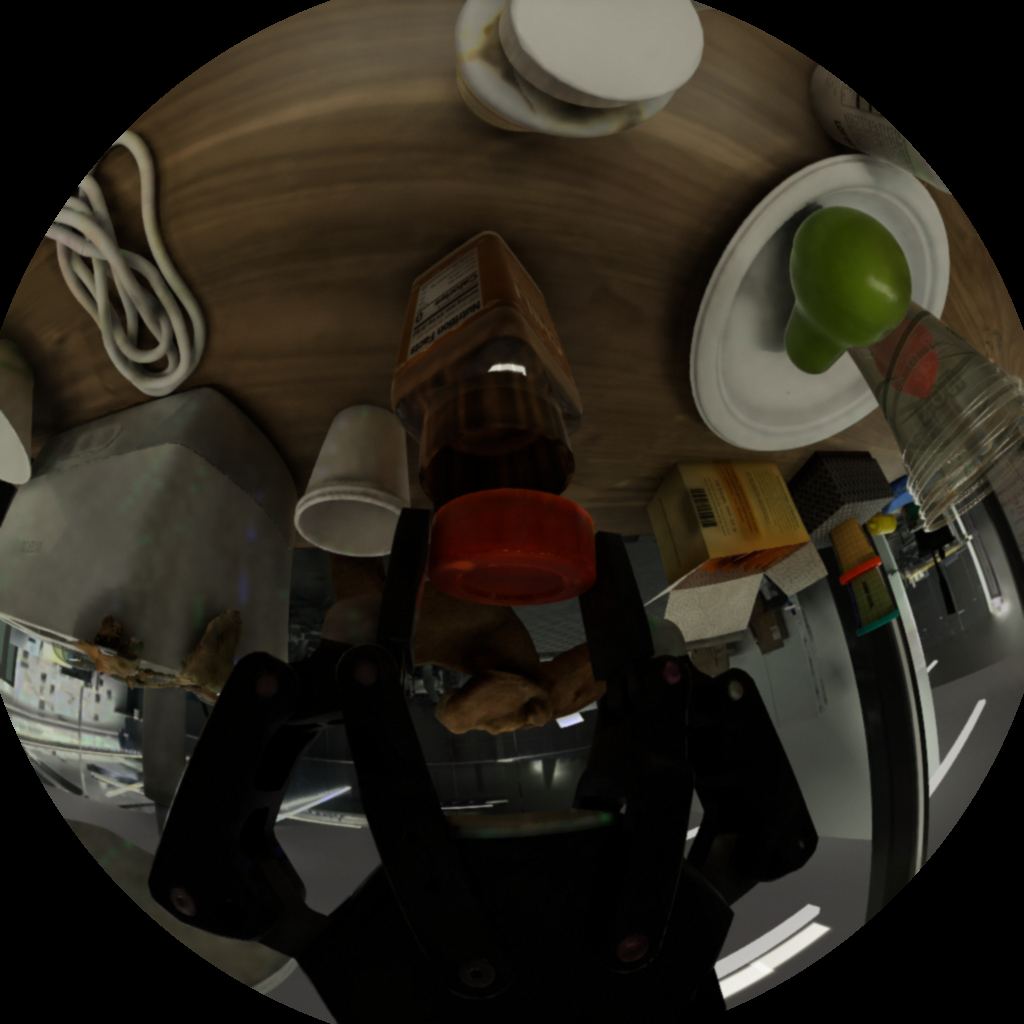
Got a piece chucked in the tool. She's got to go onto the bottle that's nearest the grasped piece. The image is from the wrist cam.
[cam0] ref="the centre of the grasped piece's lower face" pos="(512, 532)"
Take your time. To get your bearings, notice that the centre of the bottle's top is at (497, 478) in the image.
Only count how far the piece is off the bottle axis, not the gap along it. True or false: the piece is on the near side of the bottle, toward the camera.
False

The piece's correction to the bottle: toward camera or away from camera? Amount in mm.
Toward camera, 19.0 mm.

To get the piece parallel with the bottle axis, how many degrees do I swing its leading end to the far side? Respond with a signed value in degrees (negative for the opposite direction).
1

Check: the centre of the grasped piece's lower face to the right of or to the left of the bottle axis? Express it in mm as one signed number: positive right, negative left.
2.2

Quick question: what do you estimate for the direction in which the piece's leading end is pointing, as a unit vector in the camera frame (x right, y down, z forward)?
[0.02, -0.87, 0.49]

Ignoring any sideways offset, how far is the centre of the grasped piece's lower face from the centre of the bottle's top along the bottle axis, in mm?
4.7 mm

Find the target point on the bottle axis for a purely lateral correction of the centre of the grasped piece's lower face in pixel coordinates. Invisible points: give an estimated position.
(499, 494)

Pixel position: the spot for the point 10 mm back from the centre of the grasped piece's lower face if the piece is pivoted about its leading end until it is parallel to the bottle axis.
(517, 565)

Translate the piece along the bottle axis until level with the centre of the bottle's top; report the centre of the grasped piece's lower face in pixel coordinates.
(511, 517)
